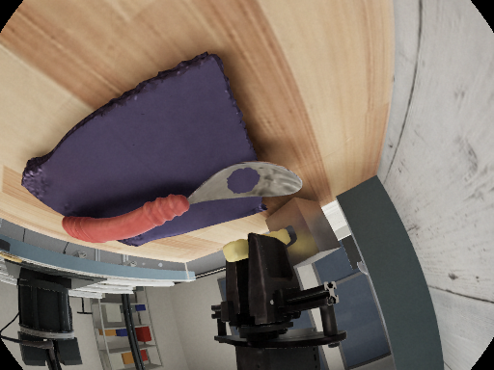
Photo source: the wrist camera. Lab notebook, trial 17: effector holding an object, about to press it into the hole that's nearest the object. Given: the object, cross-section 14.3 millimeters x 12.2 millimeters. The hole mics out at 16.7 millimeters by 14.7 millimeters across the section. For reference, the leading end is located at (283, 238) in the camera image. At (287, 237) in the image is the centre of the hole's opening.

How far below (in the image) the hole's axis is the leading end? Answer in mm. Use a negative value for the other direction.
0.5

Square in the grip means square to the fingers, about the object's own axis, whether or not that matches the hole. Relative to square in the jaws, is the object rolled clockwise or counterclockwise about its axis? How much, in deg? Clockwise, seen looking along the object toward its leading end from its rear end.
Counterclockwise, 4 degrees

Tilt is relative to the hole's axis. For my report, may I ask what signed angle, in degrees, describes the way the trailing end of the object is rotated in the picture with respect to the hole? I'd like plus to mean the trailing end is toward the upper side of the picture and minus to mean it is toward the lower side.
-8°

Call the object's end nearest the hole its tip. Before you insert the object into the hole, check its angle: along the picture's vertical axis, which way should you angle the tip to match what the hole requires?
Down

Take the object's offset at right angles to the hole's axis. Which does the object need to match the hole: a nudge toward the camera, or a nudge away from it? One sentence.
It needs a nudge toward the camera.
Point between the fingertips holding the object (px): (251, 243)
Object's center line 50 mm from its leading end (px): (234, 250)
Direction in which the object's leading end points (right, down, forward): [0.72, 0.04, 0.69]
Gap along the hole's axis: 1.7 mm
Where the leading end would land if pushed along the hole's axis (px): (284, 237)
